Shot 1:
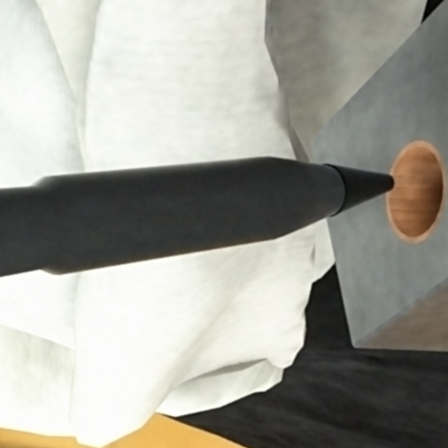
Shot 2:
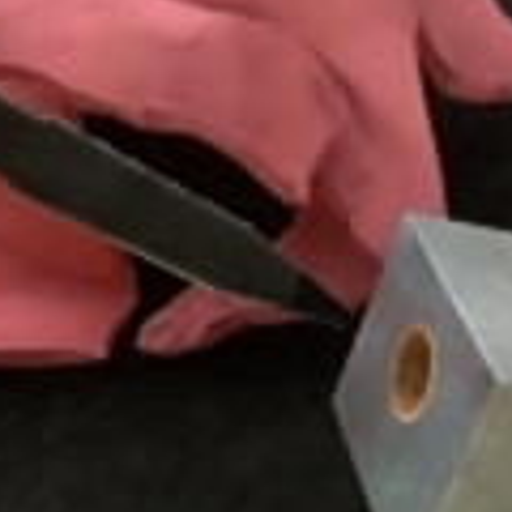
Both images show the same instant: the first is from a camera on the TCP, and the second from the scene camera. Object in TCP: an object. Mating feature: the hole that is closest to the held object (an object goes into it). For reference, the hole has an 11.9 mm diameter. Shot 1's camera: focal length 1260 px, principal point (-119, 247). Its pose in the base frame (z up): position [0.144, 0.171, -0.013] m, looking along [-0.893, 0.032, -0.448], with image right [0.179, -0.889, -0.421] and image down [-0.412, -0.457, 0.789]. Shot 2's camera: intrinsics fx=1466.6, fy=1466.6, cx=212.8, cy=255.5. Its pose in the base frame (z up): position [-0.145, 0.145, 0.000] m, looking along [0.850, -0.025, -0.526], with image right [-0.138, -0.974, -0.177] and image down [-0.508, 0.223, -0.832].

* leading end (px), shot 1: (388, 182)
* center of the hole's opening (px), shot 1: (415, 191)
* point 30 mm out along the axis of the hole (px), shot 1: (200, 178)
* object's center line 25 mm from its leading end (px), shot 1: (227, 203)
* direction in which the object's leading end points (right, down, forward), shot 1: [0.91, -0.12, 0.40]
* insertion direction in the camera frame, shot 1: [0.98, 0.05, 0.17]
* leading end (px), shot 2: (351, 321)
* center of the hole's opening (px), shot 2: (412, 372)
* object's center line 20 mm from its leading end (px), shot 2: (226, 255)
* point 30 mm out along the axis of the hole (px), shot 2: (201, 335)
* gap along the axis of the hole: 8.2 mm
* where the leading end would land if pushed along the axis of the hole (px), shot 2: (406, 331)

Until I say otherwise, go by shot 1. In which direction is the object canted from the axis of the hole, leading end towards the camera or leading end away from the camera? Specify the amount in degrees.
14° away

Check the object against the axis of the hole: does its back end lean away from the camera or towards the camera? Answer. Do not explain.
towards

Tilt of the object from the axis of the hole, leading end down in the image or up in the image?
up

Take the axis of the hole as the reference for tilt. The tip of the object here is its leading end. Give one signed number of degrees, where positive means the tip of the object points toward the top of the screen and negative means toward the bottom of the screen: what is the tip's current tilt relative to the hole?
8

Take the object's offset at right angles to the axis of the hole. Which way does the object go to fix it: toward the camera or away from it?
Away from the camera, 6.8 mm.

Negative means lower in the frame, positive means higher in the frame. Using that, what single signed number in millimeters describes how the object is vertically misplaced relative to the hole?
+1.0 mm

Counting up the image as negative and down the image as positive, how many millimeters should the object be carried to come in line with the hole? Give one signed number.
+1.0 mm

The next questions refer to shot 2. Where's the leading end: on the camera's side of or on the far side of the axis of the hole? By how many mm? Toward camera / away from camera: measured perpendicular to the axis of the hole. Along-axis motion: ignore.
4.3 mm to the far side

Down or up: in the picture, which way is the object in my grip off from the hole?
up

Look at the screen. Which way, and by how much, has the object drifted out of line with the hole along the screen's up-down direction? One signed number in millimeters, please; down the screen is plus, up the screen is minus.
-5.4 mm
